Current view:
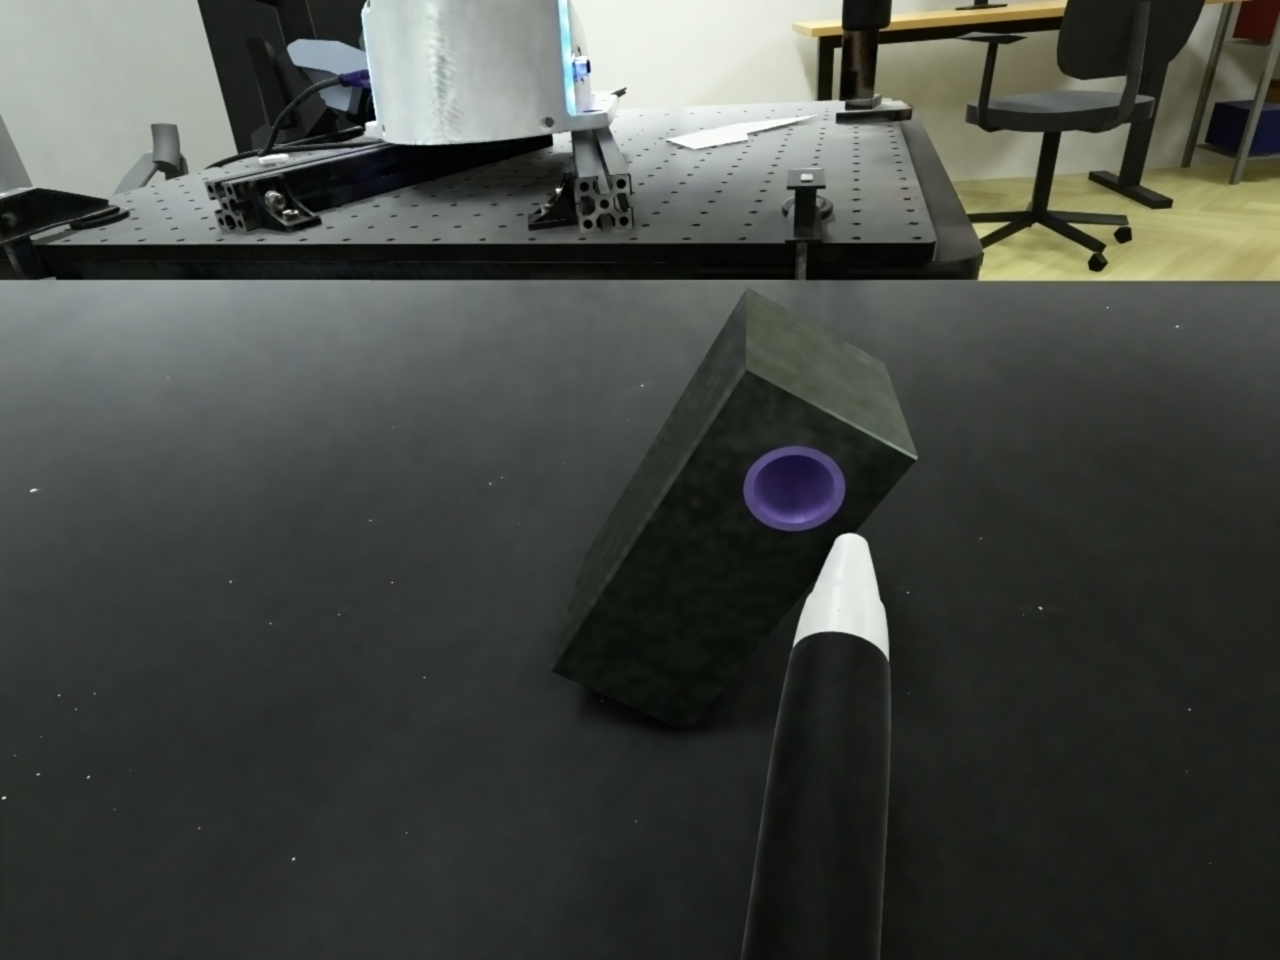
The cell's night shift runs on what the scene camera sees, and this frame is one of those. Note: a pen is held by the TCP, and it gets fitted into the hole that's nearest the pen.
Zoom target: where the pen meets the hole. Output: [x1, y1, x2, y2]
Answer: [590, 290, 1120, 820]
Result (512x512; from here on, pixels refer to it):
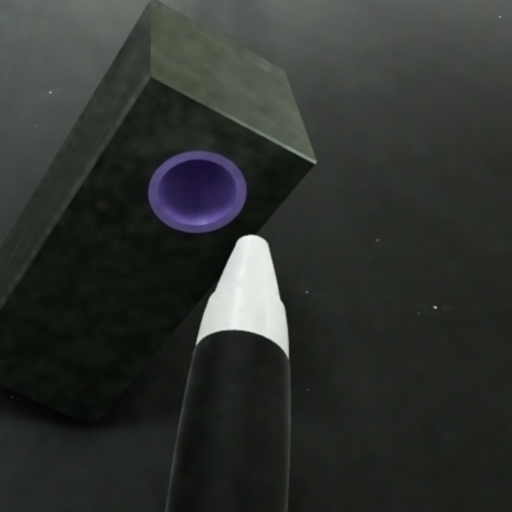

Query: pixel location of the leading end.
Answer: (252, 244)

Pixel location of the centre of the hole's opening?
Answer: (196, 193)

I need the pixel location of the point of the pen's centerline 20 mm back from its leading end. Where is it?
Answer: (239, 370)

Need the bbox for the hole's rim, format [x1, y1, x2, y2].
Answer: [157, 159, 236, 225]

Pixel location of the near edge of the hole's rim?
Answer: (191, 159)

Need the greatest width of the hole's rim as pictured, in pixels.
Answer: 79

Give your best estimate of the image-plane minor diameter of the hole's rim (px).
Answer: 66

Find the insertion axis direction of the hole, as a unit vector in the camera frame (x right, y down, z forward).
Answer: [0.12, -0.52, 0.84]

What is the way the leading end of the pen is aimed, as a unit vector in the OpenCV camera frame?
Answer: [0.26, -0.64, 0.72]

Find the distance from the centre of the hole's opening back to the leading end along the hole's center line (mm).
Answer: 14.4

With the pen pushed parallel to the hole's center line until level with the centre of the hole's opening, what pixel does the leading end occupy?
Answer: (242, 186)

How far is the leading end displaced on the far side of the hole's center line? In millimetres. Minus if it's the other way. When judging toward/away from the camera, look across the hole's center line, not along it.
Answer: -0.1

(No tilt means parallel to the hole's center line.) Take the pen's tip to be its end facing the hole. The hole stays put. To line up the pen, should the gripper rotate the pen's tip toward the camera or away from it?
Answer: Rotate the tip 7.4° away from the camera.

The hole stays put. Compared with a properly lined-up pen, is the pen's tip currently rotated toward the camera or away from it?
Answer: The tip is rotated 7.4° toward the camera.

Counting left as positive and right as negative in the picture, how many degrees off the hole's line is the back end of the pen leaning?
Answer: 10.4°

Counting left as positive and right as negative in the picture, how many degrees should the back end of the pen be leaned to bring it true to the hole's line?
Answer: -10.4°
